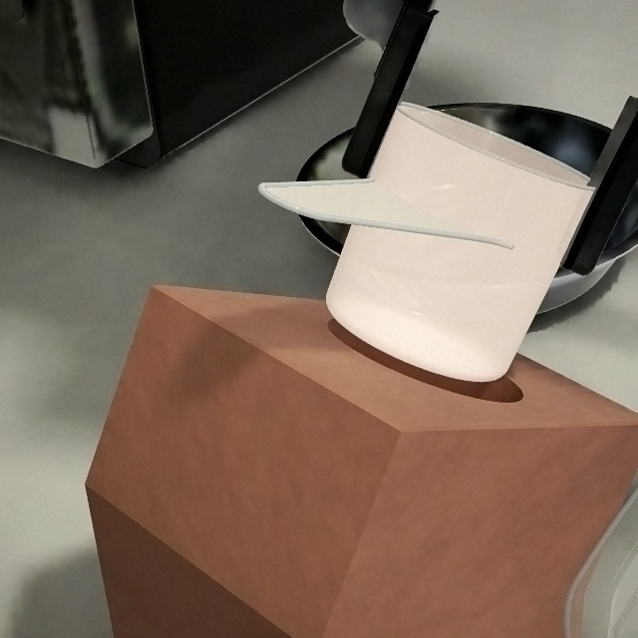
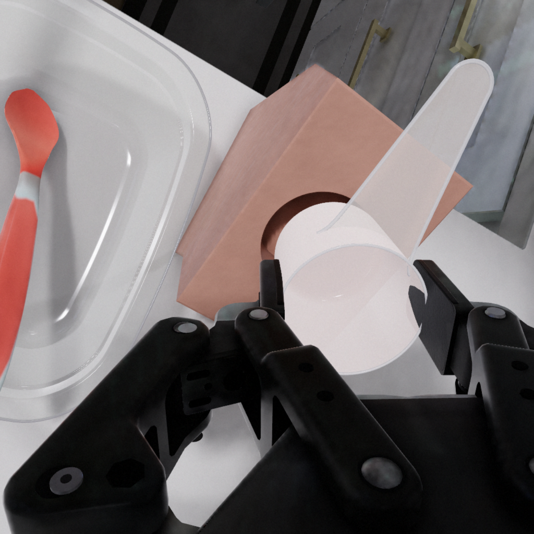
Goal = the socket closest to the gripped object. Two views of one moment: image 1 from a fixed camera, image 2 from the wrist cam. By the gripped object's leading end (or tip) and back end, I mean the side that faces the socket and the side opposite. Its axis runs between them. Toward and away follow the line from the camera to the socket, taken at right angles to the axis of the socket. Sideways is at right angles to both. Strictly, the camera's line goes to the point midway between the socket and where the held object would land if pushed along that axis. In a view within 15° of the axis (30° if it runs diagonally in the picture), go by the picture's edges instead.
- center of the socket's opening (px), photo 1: (425, 358)
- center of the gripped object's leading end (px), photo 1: (412, 341)
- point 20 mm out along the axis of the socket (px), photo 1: (456, 276)
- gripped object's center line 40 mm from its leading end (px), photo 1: (482, 178)
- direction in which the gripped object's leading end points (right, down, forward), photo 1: [-0.37, 0.90, 0.25]
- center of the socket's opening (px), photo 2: (318, 246)
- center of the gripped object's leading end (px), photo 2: (328, 252)
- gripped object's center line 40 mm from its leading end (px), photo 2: (347, 301)
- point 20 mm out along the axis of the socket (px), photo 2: (327, 270)
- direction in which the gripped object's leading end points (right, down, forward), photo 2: [-0.04, -0.43, 0.90]
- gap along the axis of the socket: 2.3 mm
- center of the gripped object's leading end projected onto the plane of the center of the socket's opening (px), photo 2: (327, 249)
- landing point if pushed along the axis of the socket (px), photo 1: (408, 350)
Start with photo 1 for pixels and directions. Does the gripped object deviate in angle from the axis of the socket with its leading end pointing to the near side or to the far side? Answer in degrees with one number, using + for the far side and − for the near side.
2
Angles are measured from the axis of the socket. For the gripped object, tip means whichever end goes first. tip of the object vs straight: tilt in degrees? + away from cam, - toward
+2°
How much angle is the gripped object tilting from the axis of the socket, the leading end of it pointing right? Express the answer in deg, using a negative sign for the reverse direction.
-2
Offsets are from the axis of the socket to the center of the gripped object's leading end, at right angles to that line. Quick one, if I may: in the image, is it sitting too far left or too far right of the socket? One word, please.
left
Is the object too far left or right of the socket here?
left
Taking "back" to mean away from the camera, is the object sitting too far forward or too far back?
too far back
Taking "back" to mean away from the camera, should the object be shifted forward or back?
forward
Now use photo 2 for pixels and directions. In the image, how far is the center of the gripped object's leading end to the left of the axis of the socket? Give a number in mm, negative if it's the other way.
-3.0
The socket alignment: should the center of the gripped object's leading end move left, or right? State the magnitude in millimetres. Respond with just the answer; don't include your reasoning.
left, 3.0 mm
